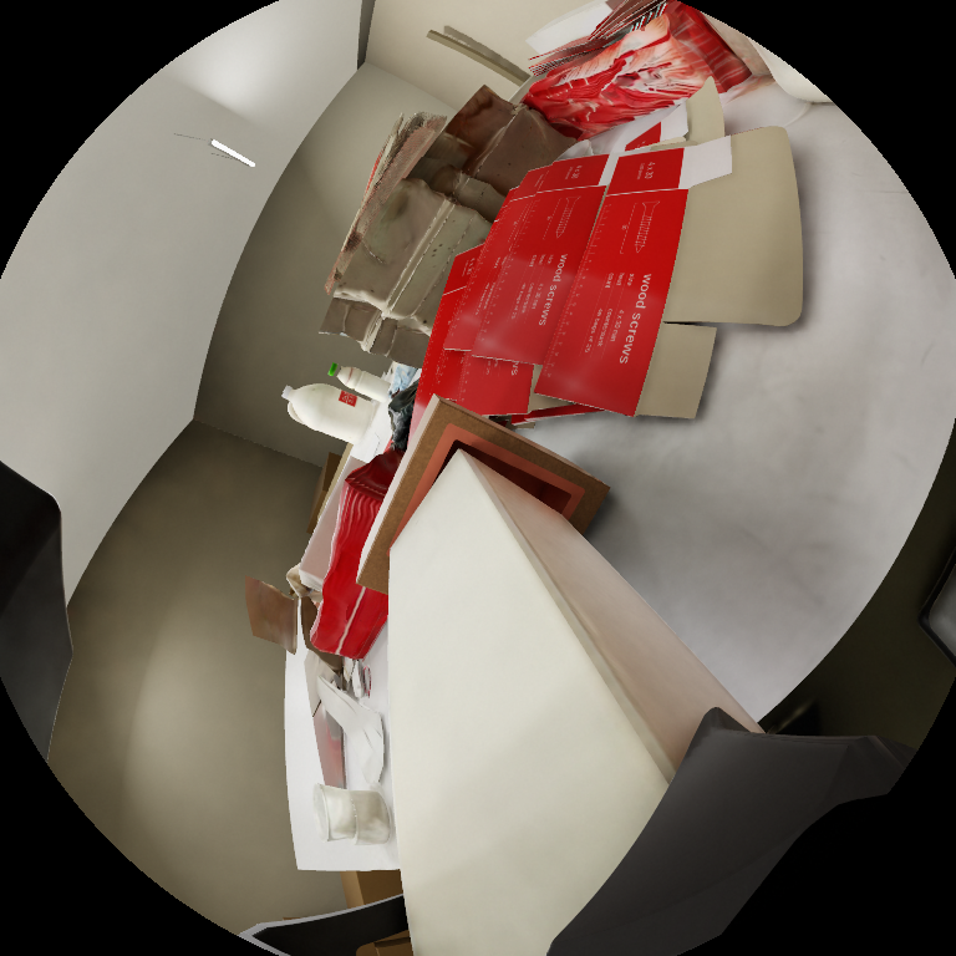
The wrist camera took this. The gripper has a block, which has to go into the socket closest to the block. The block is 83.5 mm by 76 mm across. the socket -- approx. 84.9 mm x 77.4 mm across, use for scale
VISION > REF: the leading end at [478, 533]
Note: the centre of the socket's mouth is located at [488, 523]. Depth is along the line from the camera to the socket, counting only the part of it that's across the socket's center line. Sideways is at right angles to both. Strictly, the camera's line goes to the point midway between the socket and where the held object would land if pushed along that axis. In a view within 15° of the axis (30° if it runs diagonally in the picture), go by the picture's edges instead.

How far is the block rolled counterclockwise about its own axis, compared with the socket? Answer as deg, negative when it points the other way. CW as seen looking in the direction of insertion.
-8
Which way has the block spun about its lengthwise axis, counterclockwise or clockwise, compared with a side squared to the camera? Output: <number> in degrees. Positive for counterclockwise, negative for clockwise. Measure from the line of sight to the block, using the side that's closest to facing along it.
33
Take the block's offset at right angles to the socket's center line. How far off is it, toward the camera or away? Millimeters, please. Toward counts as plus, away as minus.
-3.1 mm
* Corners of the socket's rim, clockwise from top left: [455, 438], [572, 494], [514, 589], [400, 550]
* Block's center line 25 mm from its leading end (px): [487, 553]
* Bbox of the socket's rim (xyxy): [400, 438, 572, 589]
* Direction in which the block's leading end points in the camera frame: [-0.20, -0.31, 0.93]
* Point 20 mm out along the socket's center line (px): [495, 537]
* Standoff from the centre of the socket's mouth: 0.9 mm
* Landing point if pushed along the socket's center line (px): [478, 532]
